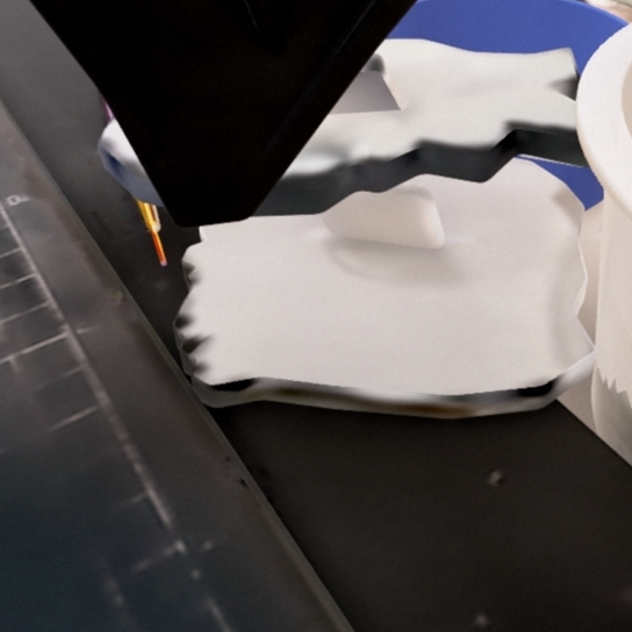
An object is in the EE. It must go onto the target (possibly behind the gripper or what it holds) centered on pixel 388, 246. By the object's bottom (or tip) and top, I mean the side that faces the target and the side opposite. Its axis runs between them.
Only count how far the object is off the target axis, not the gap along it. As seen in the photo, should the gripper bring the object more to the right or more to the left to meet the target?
It should bring it more to the right.
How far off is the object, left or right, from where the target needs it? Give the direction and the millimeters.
8 mm left
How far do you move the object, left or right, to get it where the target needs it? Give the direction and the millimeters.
8 mm right
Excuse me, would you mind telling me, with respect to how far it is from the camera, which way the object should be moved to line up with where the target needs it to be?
Farther from the camera
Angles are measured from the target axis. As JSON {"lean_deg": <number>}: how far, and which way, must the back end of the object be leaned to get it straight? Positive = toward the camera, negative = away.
{"lean_deg": -2}
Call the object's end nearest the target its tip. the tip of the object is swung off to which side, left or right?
right
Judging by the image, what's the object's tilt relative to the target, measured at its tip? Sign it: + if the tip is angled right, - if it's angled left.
5°
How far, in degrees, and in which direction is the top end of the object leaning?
5° to the left
